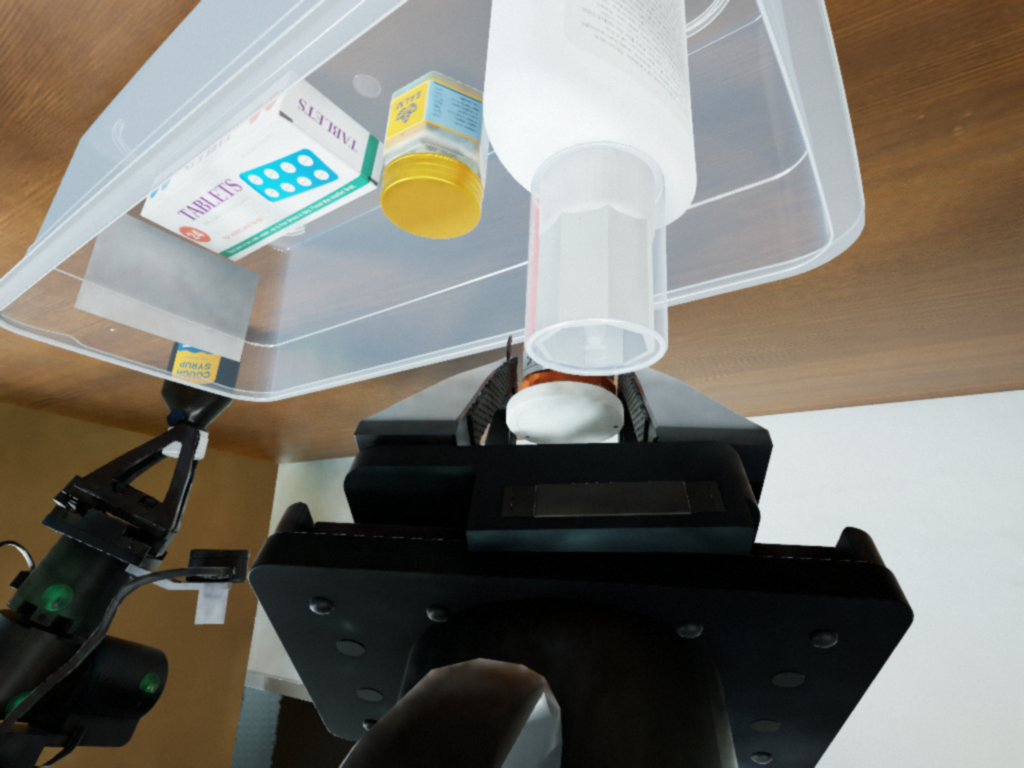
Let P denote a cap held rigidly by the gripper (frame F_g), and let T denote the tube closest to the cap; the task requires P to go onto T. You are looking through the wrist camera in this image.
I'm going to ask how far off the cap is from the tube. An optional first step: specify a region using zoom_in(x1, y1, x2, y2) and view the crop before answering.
zoom_in(480, 300, 660, 480)
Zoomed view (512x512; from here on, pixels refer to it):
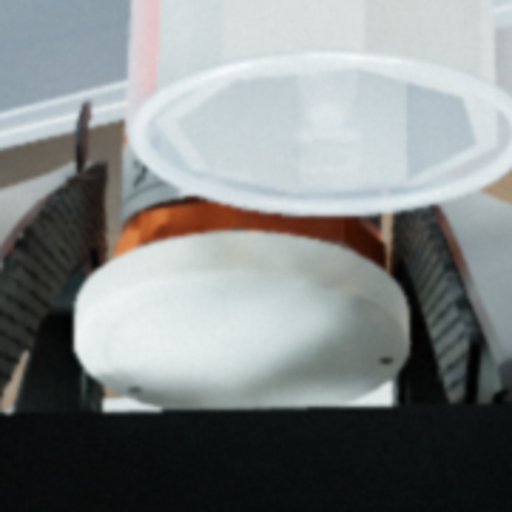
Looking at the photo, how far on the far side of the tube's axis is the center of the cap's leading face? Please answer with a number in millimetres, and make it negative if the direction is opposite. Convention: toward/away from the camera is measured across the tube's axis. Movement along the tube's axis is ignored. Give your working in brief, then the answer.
Leading end at (240, 311), tube at (247, 274)
Gap along the axis ≈ 4.8 mm
Pushed straight on, it lands at (241, 267)
Its miss has a component of 6.7 px nearer to the camera
Scale that way ≈ 3.0 px/mm
Offset = 6.7 / 3.0 = 2.2 mm
Answer: -2.2
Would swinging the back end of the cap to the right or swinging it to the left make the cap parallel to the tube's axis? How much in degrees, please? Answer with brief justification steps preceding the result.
Leading end at (240, 311)
10 mm back along its center line: (240, 399)
If it were straight, that would be at (237, 405)
The difference has a component of 2.0 px to the right
At about 9.96 px/mm, that's 2.0 / 9.96 = 0.2 mm
Its back end leans asin(0.2 / 10) = 1° that way, so its leading end points to the left
Answer: left, 1°
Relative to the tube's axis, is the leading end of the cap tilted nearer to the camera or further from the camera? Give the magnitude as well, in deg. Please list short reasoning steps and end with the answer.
Leading end at (240, 311)
10 mm back along its center line: (240, 399)
If it were straight, that would be at (237, 405)
The difference has a component of 4.2 px nearer to the camera
At about 2.36 px/mm, that's 4.2 / 2.36 = 1.8 mm
Its back end leans asin(1.8 / 10) = 10° that way, so its leading end points further from the camera
Answer: further, 10°
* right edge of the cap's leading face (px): (407, 313)
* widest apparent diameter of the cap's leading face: 331 px
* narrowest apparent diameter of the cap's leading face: 151 px
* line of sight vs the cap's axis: 63°
